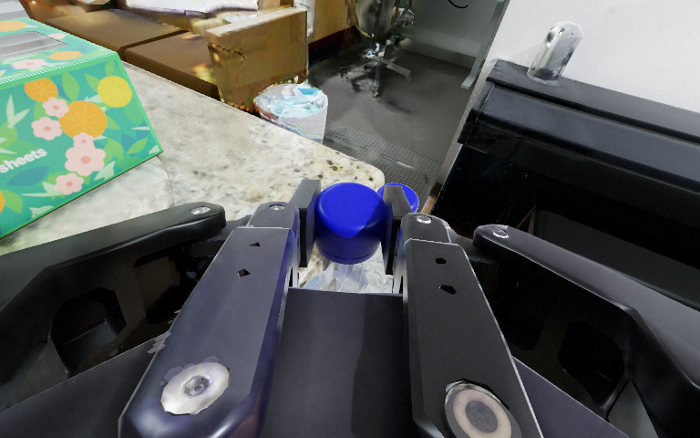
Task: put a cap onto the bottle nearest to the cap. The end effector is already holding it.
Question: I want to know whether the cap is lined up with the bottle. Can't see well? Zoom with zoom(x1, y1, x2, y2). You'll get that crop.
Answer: zoom(270, 170, 450, 350)
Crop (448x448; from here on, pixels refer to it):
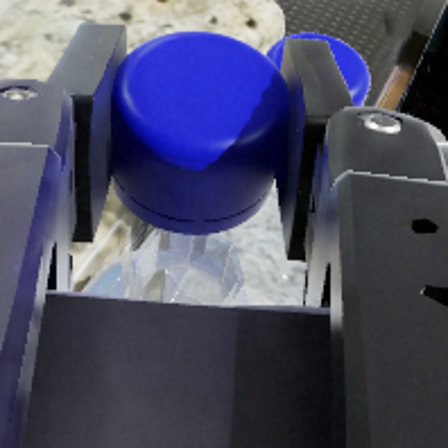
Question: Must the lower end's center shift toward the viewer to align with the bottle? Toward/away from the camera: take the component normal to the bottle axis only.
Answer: yes
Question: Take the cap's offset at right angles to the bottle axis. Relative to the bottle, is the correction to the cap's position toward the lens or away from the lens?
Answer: Toward the lens
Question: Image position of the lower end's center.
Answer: [191, 165]
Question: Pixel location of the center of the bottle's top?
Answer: [188, 269]
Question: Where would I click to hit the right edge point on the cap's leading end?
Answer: [273, 177]
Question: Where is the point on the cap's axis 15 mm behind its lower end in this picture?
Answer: [199, 107]
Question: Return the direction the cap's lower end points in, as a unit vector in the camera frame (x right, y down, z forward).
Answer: [-0.10, 0.66, 0.74]
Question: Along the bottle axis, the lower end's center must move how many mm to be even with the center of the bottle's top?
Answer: 30.8 mm
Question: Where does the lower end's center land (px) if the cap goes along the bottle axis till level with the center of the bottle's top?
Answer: [178, 257]
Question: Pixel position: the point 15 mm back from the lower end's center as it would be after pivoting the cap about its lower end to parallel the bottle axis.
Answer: [199, 107]
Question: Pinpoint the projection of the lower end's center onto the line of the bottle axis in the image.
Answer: [202, 179]
